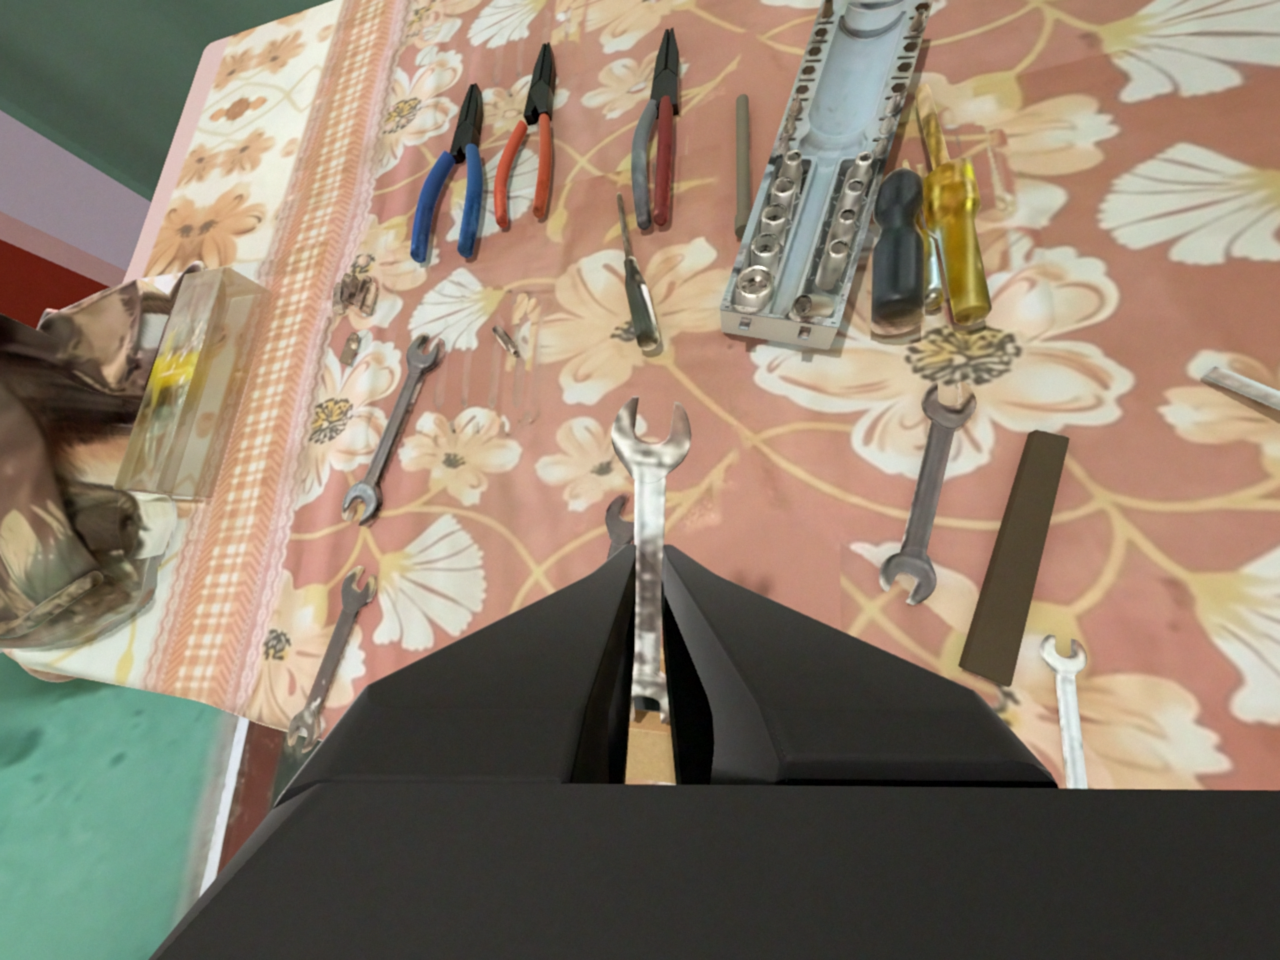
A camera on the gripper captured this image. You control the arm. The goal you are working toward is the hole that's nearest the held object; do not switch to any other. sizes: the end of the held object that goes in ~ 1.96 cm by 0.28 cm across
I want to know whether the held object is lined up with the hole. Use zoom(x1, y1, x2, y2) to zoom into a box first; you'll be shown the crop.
zoom(470, 500, 840, 870)
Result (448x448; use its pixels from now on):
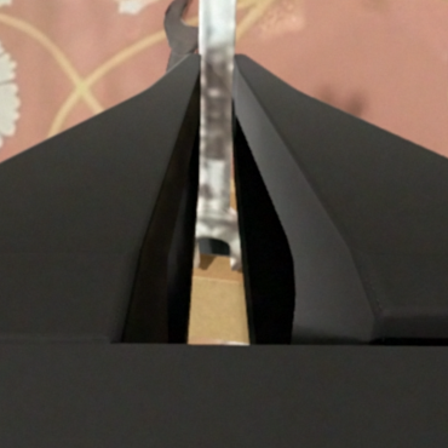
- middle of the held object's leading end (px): (213, 266)
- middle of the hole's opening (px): (212, 243)
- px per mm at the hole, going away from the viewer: 2.6
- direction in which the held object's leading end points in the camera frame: [-0.02, 0.94, 0.34]
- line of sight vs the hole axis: 49°
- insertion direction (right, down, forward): [0.08, 0.98, 0.20]
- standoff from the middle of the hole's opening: 3.5 mm
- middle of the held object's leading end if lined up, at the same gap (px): (211, 233)
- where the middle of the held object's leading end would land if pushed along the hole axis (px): (214, 277)

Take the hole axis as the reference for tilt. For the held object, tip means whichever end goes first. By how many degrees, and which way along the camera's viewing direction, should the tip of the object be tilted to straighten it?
9° toward the camera

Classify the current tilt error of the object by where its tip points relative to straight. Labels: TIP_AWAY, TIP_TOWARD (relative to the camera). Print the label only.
TIP_AWAY

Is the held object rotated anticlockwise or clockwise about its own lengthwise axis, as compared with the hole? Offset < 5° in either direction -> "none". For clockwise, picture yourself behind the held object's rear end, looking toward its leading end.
anticlockwise

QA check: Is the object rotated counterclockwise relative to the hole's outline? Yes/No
Yes

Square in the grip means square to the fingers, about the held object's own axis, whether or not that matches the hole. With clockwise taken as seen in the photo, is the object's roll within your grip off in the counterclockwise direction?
No

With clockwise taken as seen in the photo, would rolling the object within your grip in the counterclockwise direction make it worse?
No

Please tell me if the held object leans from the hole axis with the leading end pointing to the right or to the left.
left

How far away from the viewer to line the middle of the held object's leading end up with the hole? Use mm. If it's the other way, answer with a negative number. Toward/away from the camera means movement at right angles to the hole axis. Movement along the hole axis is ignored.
+11.7

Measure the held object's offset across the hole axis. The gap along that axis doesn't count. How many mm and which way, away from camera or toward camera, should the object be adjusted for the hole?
11.7 mm away from the camera.
